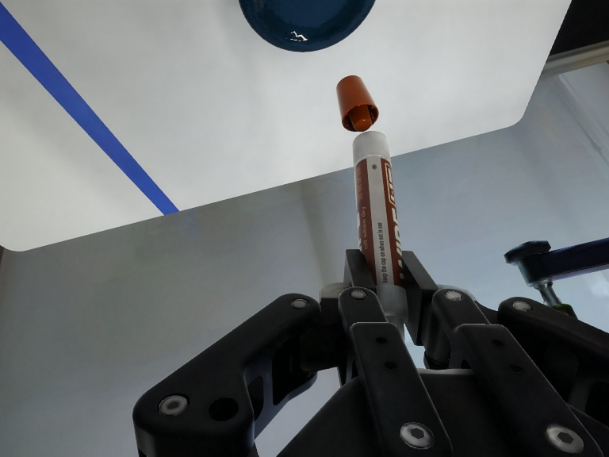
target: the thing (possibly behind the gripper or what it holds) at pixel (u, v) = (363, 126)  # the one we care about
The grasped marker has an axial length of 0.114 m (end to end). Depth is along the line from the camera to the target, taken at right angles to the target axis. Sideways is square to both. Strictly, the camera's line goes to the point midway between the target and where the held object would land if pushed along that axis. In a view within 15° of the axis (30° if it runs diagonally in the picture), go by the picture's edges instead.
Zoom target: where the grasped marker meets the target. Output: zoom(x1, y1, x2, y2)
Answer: zoom(330, 90, 430, 190)
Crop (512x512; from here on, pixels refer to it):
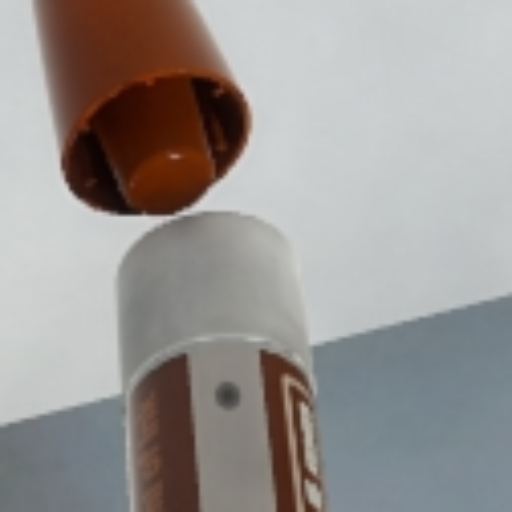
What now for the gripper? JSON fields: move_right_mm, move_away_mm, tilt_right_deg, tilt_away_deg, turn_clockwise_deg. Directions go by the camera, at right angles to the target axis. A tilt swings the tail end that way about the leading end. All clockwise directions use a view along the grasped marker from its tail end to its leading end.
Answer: {"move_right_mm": -0.3, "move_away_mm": -9.1, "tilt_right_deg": 10, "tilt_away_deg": 7, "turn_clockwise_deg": 0}
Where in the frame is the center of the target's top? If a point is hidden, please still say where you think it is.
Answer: (171, 187)
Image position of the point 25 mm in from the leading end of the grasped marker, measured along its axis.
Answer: (224, 475)
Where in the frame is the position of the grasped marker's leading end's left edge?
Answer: (117, 300)
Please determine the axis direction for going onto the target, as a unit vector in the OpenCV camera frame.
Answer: [-0.18, -0.85, 0.50]
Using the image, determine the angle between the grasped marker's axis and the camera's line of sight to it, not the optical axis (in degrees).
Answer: 45°
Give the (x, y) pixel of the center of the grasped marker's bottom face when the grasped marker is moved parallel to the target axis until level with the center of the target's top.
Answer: (195, 245)
